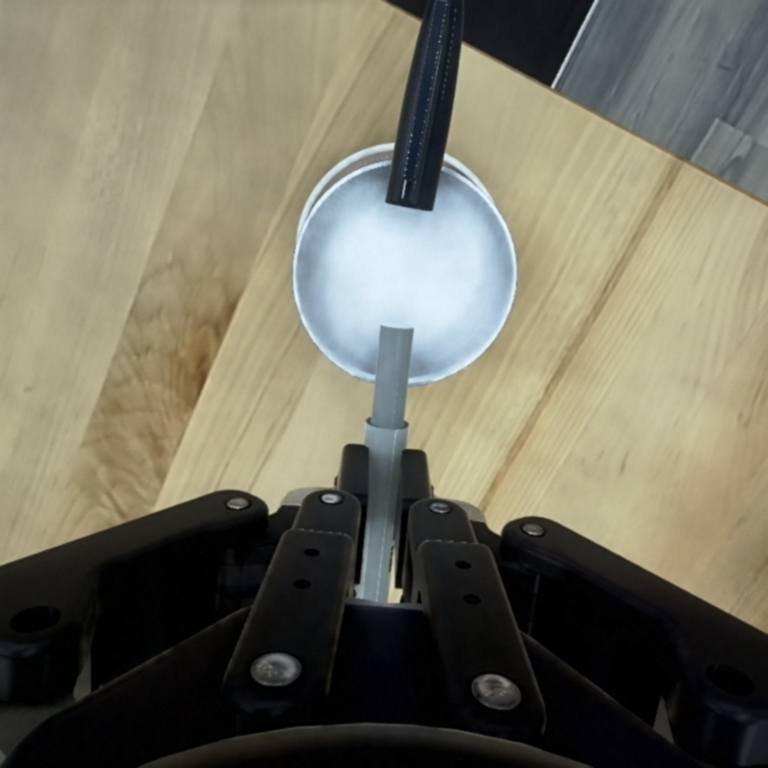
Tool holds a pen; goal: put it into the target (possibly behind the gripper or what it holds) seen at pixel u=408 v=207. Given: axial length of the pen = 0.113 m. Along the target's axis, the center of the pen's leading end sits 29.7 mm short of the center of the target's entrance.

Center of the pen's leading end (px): [397, 325]
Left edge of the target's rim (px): [388, 203]
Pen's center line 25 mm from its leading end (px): [387, 416]
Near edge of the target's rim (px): [408, 207]

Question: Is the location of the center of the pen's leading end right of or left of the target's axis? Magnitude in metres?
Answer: 0.0027 m right

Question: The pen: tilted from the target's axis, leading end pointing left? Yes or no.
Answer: Yes

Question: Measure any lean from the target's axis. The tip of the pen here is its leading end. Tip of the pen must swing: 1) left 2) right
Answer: 2
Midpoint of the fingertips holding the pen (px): [381, 479]
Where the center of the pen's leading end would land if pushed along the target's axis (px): [419, 209]
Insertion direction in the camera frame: [0.18, -0.95, -0.26]
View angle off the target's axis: 90 degrees
